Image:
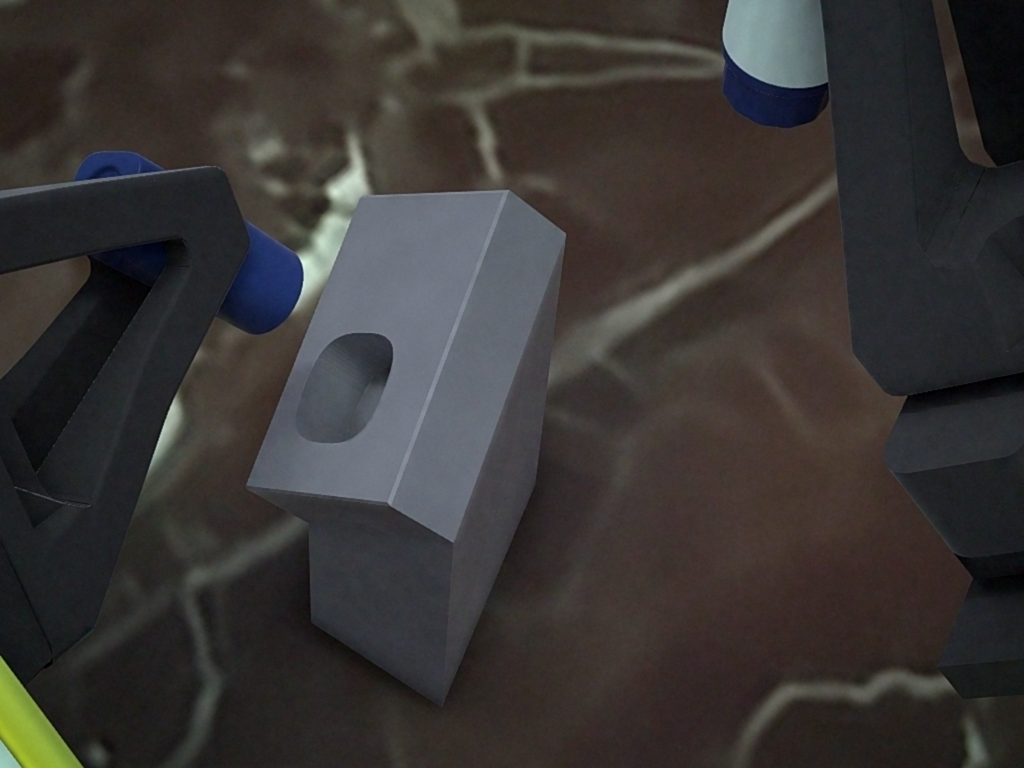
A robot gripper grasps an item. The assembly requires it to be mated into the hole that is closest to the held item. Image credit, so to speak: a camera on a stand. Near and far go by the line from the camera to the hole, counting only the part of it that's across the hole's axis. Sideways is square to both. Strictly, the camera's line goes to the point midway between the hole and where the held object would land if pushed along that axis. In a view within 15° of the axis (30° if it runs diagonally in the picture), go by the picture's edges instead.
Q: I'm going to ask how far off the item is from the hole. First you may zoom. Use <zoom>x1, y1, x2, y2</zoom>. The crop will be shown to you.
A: <zoom>190, 180, 500, 490</zoom>
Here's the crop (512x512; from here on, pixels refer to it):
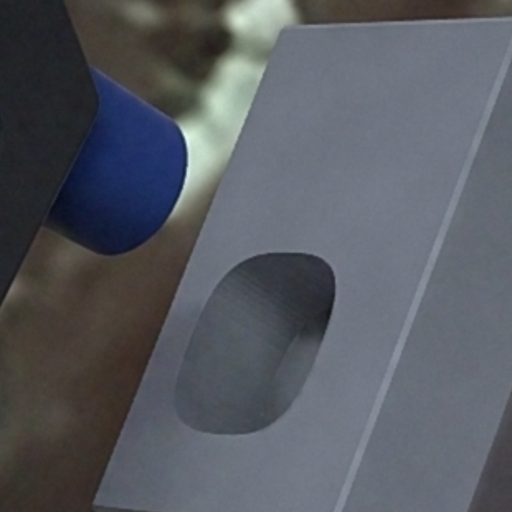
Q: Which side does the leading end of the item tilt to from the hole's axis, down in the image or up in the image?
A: up
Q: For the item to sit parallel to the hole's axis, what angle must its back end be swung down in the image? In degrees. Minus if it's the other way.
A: -3
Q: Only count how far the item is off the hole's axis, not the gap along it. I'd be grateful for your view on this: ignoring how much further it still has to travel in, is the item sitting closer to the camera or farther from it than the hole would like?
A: closer
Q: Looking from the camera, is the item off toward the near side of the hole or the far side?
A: Near side
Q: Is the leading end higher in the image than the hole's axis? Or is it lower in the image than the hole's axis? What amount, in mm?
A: 7 mm higher
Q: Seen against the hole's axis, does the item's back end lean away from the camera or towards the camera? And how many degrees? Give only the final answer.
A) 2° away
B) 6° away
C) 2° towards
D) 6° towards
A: D
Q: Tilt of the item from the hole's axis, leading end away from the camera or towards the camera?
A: away
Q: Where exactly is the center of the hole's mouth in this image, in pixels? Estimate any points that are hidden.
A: (254, 342)
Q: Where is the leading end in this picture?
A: (131, 184)
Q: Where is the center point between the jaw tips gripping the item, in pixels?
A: (18, 52)
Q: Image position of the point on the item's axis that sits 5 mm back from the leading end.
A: (97, 166)
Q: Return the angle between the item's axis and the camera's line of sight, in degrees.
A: 50
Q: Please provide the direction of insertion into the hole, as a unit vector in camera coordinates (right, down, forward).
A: [0.63, 0.43, 0.65]
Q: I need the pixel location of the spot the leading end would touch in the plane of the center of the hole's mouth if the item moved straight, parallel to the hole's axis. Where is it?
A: (296, 291)
